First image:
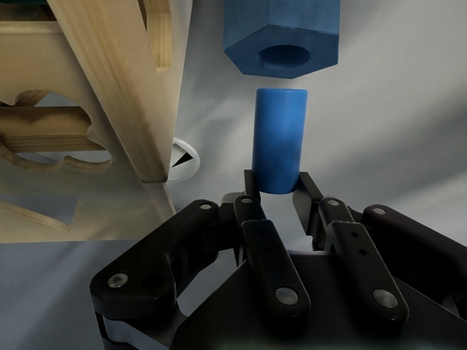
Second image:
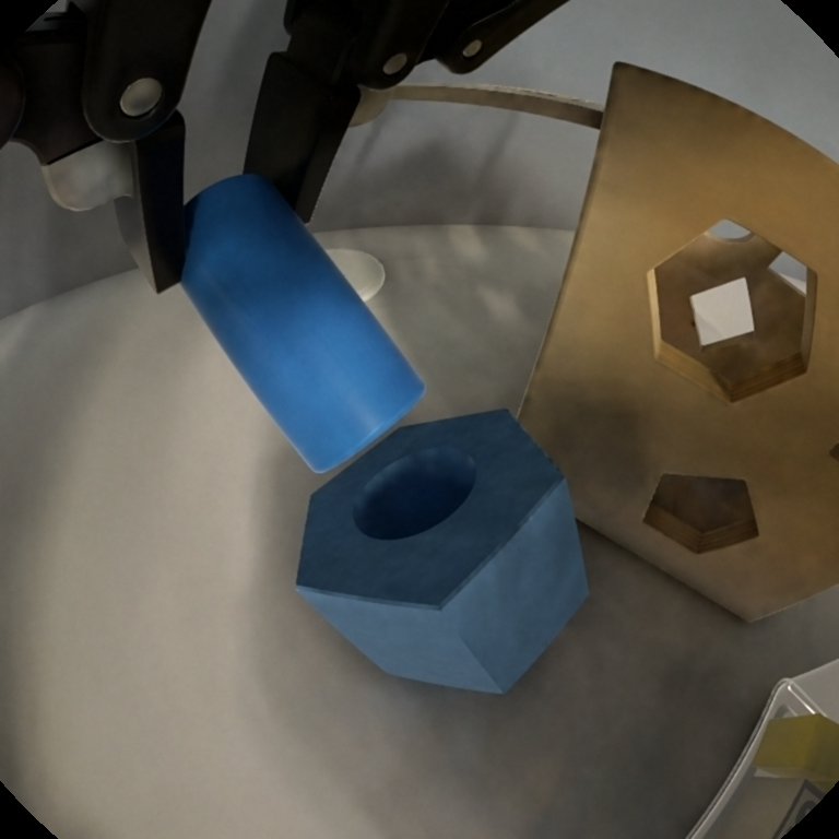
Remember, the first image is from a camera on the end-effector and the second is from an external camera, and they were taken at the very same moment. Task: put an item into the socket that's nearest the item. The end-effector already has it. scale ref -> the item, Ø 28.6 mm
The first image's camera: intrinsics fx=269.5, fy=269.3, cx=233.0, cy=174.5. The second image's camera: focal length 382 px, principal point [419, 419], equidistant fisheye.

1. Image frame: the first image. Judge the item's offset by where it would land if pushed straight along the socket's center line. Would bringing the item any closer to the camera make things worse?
No

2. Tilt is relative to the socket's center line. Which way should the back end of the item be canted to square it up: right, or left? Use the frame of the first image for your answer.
It should be canted right.

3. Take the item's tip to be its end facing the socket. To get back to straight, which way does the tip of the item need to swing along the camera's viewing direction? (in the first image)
Away from the camera
